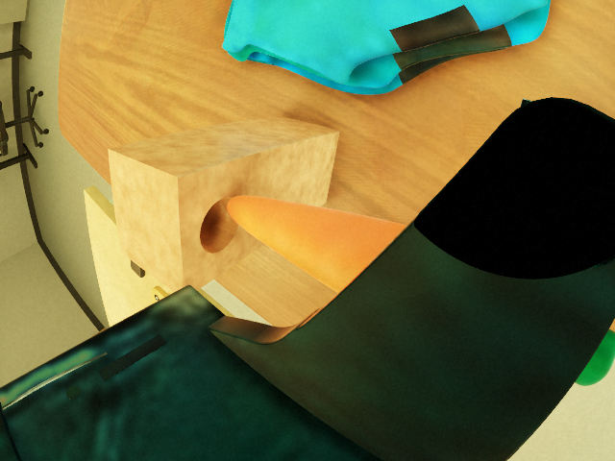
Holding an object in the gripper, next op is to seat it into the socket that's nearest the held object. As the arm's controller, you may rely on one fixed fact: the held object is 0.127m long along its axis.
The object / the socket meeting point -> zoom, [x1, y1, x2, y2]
[140, 80, 380, 320]
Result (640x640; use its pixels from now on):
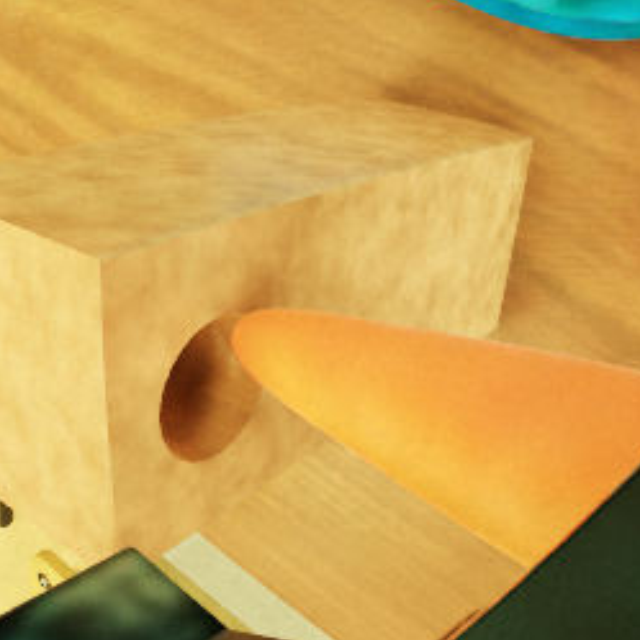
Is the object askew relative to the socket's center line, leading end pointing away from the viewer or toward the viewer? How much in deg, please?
toward, 3°
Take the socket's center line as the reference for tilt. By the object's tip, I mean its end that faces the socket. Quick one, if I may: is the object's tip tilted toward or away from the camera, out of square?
Toward
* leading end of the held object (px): [238, 330]
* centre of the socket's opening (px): [216, 389]
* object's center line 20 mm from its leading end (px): [382, 390]
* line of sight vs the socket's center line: 54°
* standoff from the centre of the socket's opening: 0.0 mm
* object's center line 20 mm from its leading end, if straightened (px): [378, 389]
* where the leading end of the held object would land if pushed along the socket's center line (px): [237, 330]
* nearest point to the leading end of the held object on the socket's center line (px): [217, 390]
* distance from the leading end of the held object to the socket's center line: 7.5 mm
